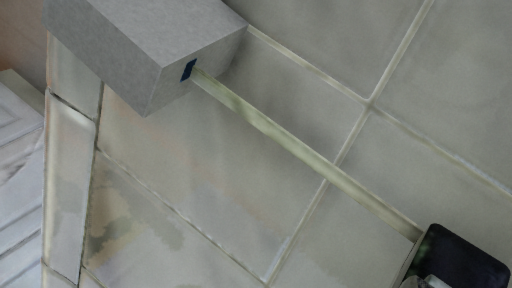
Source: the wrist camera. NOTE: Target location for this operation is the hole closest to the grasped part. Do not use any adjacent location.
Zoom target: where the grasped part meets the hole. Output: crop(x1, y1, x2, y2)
crop(160, 30, 270, 140)
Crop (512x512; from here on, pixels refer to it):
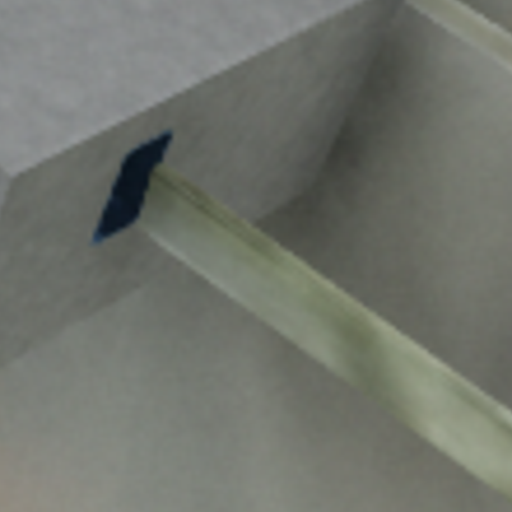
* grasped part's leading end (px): (150, 195)
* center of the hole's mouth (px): (131, 188)
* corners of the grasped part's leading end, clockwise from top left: (153, 166), (166, 161), (148, 223), (135, 229)
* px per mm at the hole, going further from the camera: 5.3
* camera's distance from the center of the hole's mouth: 17.4 cm
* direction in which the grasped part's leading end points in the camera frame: [-0.76, -0.57, 0.31]
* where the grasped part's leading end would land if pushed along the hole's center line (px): (135, 182)
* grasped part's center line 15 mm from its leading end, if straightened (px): (310, 336)
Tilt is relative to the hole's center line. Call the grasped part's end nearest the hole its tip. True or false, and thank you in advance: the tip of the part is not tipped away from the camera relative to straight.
False
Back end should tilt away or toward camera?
away
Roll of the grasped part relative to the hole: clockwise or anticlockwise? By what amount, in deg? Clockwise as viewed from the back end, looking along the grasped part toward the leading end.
Unclear from this view: somewhere between 15.0° clockwise and 14.0° anticlockwise. A closer look or another angle would help.
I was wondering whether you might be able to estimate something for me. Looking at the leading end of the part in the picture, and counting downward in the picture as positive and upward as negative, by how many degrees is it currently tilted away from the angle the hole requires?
+4.8°
